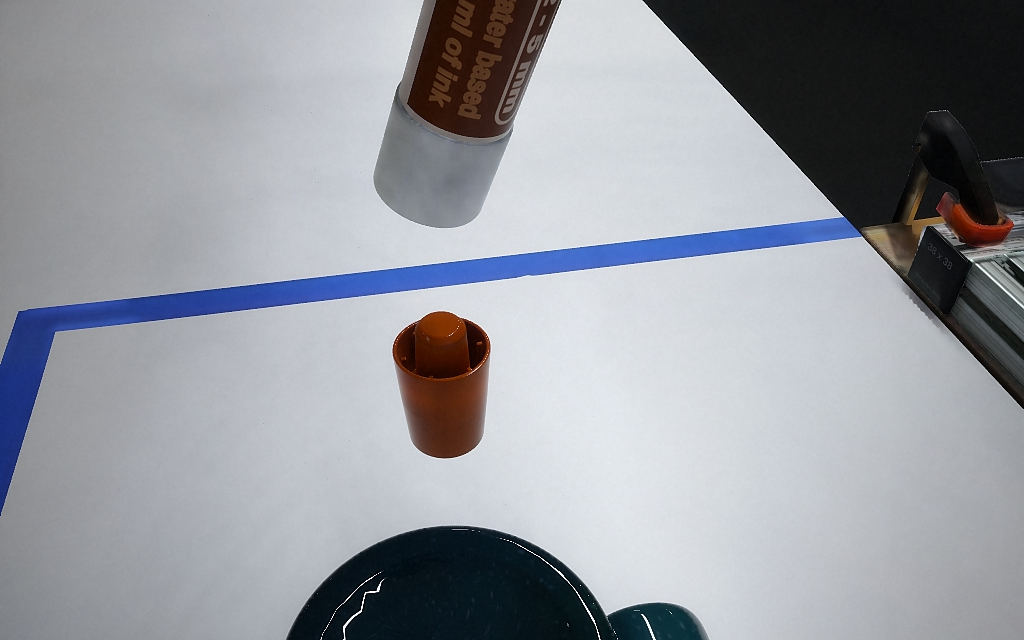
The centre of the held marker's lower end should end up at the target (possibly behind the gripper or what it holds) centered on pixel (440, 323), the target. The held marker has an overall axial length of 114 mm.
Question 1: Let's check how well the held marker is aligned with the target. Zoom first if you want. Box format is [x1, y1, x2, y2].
[240, 10, 680, 450]
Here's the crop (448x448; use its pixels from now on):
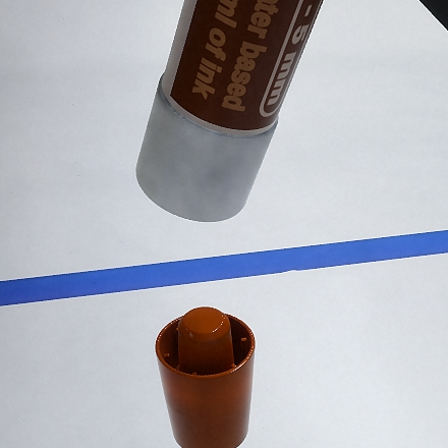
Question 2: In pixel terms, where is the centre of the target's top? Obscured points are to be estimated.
[203, 319]
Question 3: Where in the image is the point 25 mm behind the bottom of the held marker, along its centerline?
[238, 44]
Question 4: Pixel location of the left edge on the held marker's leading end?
[135, 172]
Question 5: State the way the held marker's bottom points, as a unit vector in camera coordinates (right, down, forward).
[-0.32, 0.66, 0.68]
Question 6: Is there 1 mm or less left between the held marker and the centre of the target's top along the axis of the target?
no
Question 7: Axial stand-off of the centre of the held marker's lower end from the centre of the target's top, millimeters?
26.7 mm
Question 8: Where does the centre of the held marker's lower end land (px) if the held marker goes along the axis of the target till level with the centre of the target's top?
[199, 313]
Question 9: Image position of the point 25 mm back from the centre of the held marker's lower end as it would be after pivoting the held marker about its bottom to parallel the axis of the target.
[182, 27]
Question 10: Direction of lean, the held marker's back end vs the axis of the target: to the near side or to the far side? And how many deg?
near side, 7°
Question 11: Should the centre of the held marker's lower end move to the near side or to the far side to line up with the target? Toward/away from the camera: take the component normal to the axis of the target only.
near side
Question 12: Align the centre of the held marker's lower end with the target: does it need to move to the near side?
yes
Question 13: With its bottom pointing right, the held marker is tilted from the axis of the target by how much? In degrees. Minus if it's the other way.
-17
